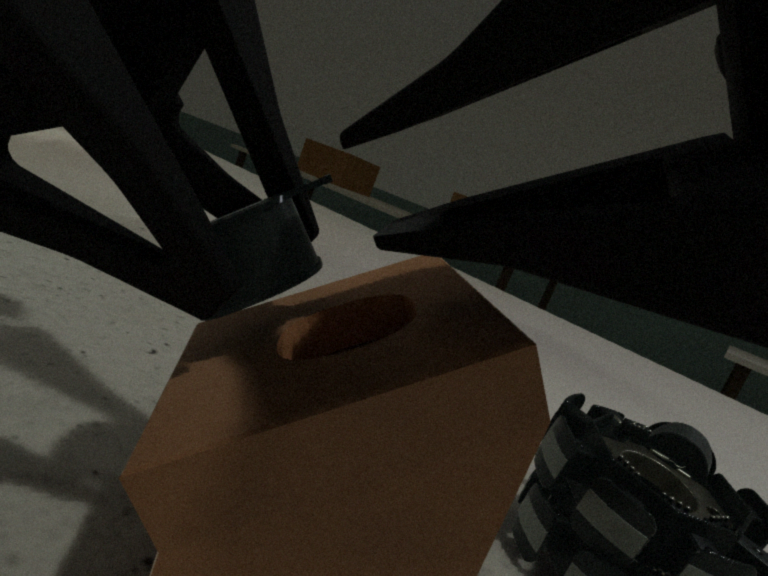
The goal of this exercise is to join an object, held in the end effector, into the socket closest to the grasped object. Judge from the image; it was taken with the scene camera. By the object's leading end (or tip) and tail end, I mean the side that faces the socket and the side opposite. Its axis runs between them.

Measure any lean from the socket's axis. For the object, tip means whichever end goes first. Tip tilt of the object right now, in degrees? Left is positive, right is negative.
-6°
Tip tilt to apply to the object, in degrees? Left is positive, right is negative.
+6°
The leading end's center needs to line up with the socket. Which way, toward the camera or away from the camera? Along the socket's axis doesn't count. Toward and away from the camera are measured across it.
Toward
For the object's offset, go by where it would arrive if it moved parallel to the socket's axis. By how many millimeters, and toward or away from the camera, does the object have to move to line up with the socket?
17 mm toward the camera.
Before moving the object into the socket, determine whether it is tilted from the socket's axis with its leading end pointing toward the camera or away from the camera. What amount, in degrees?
Toward, 4°
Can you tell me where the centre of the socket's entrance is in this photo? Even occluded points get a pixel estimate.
(346, 324)
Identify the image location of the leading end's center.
(262, 289)
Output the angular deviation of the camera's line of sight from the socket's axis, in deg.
68°
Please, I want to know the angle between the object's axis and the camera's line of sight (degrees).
80°
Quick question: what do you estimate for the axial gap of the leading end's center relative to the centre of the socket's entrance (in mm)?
10 mm
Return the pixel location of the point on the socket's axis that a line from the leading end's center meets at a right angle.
(334, 286)
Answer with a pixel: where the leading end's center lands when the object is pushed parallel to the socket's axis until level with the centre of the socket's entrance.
(275, 324)
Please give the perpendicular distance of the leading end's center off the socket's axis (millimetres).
23 mm
